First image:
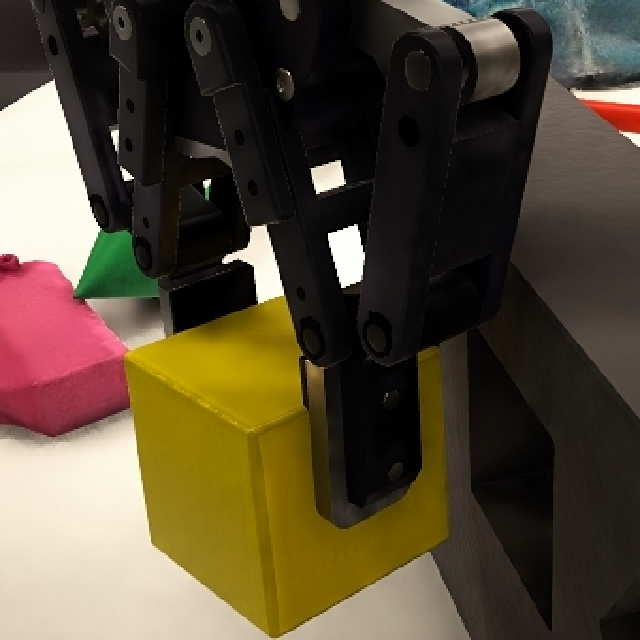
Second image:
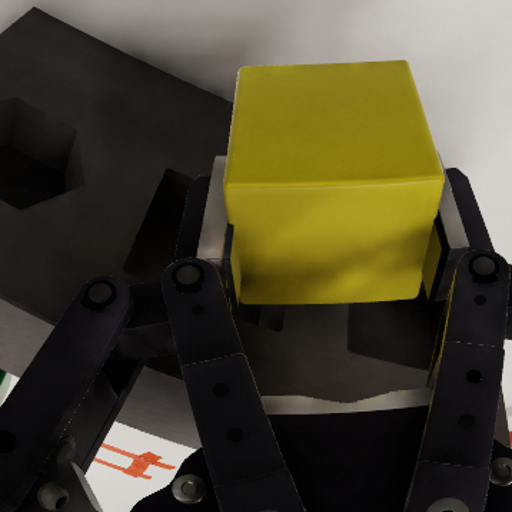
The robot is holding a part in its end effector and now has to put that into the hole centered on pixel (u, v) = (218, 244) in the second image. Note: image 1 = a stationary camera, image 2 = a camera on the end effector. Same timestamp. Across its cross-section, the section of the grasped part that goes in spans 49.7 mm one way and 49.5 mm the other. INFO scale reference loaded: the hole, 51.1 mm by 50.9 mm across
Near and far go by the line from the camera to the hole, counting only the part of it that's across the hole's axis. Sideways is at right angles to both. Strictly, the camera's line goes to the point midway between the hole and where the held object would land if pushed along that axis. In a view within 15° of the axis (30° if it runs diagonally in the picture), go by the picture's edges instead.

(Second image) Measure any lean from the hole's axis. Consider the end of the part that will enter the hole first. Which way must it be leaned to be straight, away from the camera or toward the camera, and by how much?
Toward the camera, 12.9°
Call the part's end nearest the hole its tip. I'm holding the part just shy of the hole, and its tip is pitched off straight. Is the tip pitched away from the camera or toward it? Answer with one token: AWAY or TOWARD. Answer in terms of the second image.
AWAY
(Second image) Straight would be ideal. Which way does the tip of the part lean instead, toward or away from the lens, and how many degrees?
Away from the lens, 12.9°
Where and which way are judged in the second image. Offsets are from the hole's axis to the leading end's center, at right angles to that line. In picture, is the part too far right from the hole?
Yes
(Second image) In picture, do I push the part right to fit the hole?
No
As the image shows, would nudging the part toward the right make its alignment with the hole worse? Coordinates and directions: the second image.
Yes
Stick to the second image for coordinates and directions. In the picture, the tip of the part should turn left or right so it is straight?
left
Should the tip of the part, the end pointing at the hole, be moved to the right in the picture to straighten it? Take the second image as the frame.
No
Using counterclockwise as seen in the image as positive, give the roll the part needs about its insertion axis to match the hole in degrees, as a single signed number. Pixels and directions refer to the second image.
-6.2
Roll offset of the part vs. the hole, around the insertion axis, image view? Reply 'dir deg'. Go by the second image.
ccw 6.2
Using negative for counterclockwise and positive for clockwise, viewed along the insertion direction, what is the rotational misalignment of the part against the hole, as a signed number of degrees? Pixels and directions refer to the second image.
-6.2°
